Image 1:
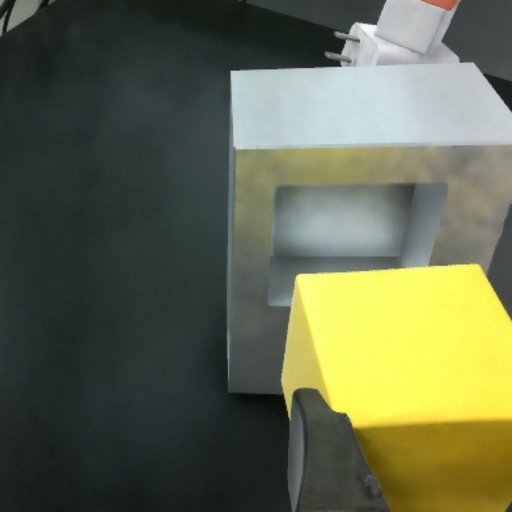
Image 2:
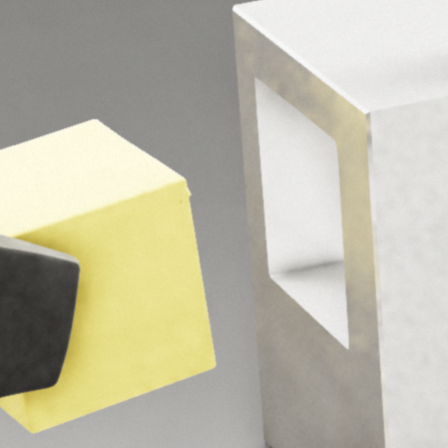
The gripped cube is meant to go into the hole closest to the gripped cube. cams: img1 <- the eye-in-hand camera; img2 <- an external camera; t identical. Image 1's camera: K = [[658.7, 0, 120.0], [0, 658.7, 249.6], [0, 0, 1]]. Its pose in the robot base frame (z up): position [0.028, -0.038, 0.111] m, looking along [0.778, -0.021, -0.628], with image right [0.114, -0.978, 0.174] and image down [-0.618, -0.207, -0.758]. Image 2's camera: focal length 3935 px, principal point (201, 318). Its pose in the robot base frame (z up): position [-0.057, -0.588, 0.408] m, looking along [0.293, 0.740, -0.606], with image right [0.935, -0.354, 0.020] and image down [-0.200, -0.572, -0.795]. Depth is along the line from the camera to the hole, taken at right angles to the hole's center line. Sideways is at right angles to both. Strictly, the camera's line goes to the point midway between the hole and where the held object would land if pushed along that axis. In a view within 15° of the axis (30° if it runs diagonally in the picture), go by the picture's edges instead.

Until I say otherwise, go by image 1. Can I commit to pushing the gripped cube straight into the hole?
Not yet. Swing the gripped cube's back end 4.4° left and 6.6° towards the camera, pivoting on its leading end. Then push it straight in.
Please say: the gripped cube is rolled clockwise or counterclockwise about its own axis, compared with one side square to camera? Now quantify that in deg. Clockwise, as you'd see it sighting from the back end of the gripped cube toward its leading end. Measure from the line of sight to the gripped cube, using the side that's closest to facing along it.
Clockwise, 22.1°
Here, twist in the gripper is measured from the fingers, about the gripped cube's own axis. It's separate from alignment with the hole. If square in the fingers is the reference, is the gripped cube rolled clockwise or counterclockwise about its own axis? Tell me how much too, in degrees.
Counterclockwise, 0.8°
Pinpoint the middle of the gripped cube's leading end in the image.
(371, 325)
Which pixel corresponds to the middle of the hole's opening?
(350, 249)
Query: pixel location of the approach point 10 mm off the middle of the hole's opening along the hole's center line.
(357, 276)
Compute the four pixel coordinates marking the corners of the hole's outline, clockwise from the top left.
(274, 184), (450, 182), (418, 307), (266, 305)
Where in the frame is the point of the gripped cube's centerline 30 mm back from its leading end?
(419, 457)
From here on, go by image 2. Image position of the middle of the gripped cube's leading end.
(157, 240)
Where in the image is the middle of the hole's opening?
(301, 211)
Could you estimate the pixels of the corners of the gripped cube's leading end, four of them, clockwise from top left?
(97, 115), (189, 178), (220, 368), (128, 299)
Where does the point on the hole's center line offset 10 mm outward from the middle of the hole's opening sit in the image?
(246, 222)
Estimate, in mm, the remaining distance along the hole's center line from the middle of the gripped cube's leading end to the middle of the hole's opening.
25.8 mm
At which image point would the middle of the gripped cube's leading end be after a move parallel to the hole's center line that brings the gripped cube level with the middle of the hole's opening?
(301, 211)
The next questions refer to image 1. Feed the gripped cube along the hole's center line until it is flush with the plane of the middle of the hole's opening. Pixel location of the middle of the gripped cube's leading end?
(351, 249)
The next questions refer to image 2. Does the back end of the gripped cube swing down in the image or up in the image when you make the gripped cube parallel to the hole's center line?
Up
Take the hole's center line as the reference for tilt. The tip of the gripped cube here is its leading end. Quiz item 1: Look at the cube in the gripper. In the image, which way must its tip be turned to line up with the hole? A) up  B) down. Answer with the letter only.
B
